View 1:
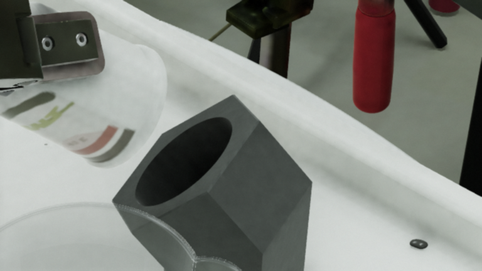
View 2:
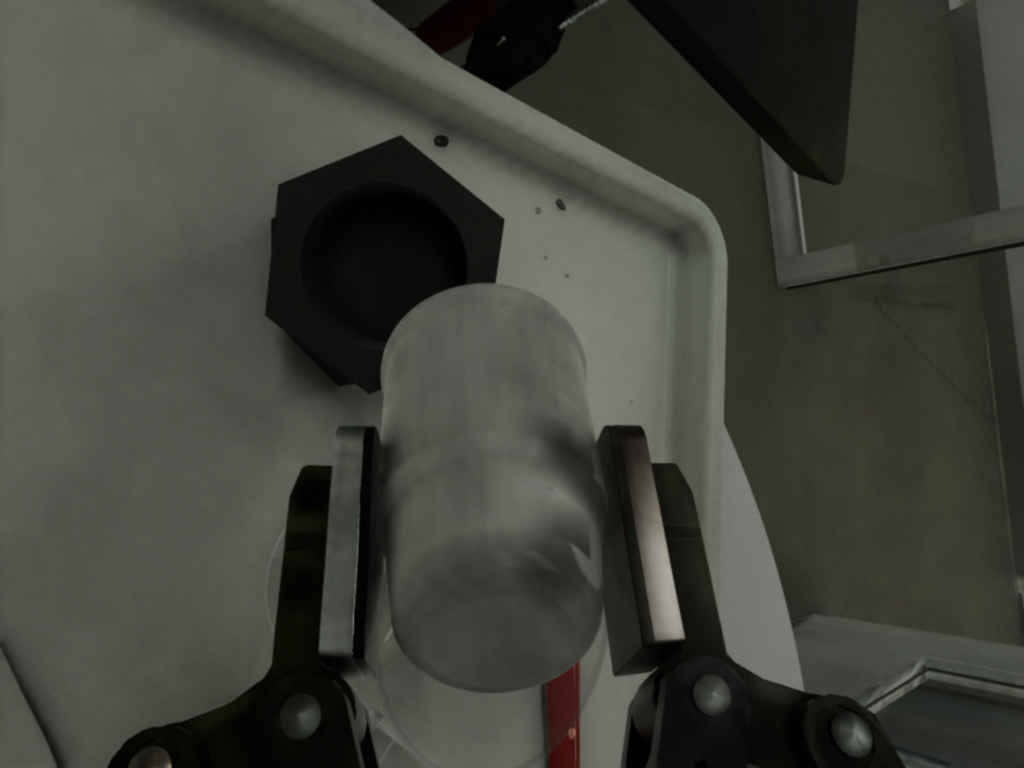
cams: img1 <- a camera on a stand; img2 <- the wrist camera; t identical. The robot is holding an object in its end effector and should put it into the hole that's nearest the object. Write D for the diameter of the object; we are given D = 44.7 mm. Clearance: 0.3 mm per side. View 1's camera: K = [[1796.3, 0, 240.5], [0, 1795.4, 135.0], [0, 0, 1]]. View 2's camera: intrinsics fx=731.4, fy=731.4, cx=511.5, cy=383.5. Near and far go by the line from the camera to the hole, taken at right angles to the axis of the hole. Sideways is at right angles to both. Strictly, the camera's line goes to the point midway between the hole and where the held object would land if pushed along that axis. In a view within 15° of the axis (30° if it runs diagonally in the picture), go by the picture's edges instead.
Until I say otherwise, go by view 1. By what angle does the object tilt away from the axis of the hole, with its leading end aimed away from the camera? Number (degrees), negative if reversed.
16
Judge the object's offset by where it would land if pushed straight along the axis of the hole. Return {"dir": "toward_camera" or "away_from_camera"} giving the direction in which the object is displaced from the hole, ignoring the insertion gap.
{"dir": "toward_camera"}
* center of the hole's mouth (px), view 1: (183, 161)
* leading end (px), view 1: (124, 108)
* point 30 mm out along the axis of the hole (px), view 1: (132, 104)
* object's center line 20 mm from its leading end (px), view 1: (79, 87)
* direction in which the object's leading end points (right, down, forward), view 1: [0.71, 0.34, 0.62]
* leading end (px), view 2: (484, 374)
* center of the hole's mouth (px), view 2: (384, 267)
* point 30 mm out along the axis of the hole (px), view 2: (367, 265)
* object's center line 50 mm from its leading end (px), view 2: (493, 536)
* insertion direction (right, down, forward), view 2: [-0.04, -0.14, 0.99]
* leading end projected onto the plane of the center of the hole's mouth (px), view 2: (483, 354)
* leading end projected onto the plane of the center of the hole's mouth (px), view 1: (203, 196)
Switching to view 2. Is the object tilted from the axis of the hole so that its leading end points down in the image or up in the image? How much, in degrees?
up, 25 degrees
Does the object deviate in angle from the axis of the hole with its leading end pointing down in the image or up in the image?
up
